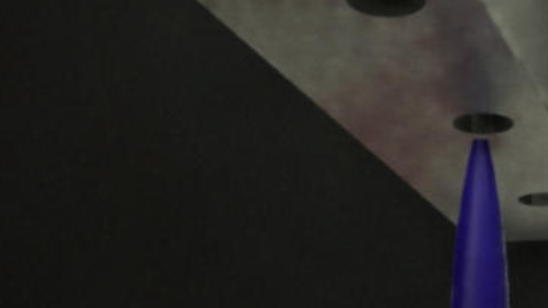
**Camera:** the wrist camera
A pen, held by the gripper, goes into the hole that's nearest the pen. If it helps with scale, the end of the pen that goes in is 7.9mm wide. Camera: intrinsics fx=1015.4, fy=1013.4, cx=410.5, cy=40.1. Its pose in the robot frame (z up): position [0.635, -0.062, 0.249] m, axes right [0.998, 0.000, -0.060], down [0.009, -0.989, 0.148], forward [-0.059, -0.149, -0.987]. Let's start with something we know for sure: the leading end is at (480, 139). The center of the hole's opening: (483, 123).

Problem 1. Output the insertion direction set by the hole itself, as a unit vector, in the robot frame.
[0.00, 0.84, -0.55]

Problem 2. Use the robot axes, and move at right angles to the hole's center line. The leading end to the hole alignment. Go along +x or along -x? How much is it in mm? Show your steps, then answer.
Move right ≈ 0.5 mm, along [1.00, 0.01, 0.01]
Move farther from the camera ≈ -3.6 mm, along [0.01, -0.55, -0.84]
x: 0.5 × 1.0 + -3.6 × 0.01 = 0.5 mm
Answer: +x, 0.5 mm

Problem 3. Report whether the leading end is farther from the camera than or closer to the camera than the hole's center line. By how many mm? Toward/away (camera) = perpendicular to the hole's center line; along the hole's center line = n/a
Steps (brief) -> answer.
Leading end at (480, 139), hole at (483, 123)
Gap along the axis ≈ 1.4 mm
Pushed straight in, it lands at (480, 131)
Its miss has a component of 7.5 px farther from the camera
Scale that way ≈ 2.1 px/mm
Offset = 7.5 / 2.1 = 3.6 mm
Answer: Farther, 3.6 mm

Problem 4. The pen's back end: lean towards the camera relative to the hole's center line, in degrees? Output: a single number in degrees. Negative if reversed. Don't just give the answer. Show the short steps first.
If it were straight, the pen would be seen about 71° from end-on
It's seen about 86° from end-on
Its back end leans 86 - 71 = 15° farther from the camera, so its leading end points closer to the camera
Answer: -15

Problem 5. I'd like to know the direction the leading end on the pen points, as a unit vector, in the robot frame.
[0.00, 0.95, -0.31]

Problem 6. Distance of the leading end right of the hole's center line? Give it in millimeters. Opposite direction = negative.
-0.5
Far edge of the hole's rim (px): (483, 134)
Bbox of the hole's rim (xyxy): [452, 113, 514, 133]
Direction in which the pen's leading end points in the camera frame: [0.02, -0.99, 0.17]
